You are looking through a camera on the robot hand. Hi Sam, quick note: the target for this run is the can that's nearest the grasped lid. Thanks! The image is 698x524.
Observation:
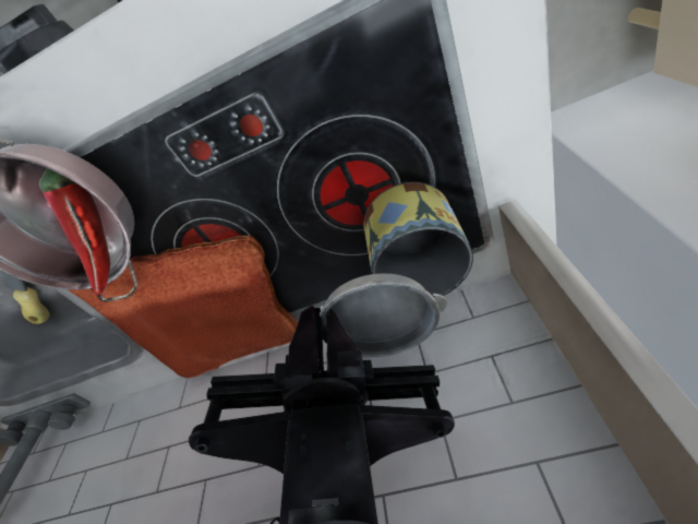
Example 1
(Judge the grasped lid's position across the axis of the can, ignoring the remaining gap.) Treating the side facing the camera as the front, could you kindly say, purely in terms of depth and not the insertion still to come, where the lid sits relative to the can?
In front of it

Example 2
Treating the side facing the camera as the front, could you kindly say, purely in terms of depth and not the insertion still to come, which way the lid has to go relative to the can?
Toward the back

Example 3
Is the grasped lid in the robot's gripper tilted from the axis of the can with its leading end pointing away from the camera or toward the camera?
Toward

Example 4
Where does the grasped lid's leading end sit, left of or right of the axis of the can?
Left

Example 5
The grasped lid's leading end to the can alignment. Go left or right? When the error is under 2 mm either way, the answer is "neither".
Right
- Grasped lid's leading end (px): (376, 310)
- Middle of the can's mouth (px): (422, 268)
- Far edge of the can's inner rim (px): (427, 299)
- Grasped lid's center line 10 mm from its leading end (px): (379, 325)
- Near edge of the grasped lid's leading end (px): (364, 275)
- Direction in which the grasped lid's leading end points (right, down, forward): [-0.07, -0.69, 0.72]
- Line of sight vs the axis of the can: 44°
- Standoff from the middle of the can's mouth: 33.0 mm
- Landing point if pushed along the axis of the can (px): (370, 269)
